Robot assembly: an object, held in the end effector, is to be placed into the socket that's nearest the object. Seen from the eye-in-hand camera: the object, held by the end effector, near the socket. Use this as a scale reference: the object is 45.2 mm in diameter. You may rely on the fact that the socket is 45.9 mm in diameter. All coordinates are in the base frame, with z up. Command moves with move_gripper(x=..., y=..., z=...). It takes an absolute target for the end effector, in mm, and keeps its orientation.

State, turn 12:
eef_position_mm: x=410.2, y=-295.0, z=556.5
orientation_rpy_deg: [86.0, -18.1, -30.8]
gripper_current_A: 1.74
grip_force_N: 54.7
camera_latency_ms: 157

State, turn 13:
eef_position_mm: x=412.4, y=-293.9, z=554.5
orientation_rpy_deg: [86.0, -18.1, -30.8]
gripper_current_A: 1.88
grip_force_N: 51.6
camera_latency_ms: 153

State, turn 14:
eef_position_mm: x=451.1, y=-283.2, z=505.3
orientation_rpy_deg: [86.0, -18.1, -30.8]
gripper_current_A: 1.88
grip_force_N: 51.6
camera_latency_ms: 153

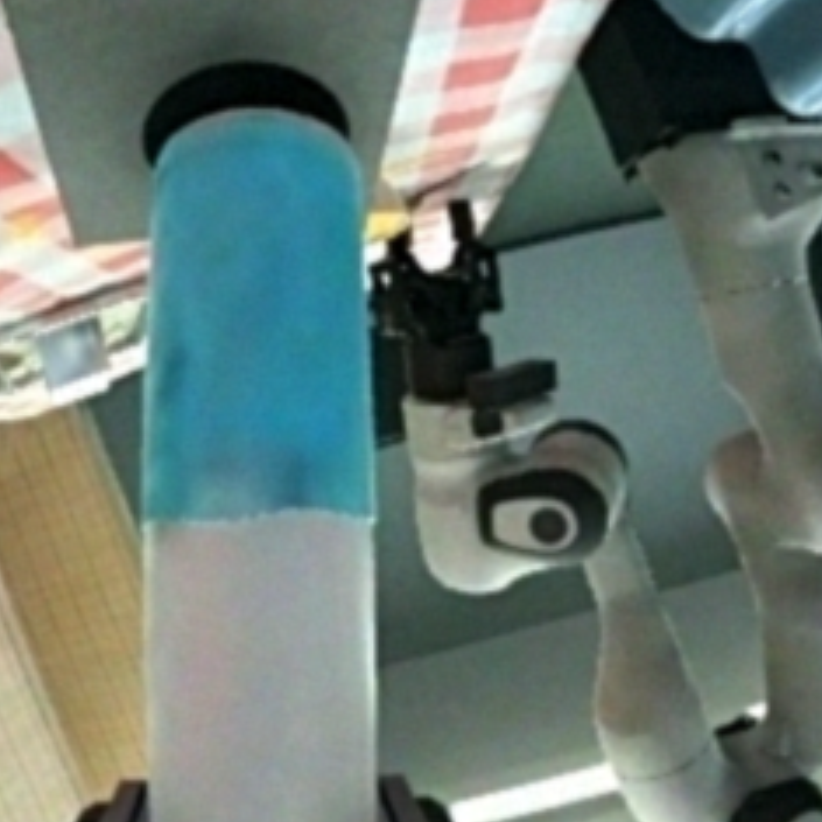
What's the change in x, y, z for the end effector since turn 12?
x=40.9, y=11.8, z=-51.2
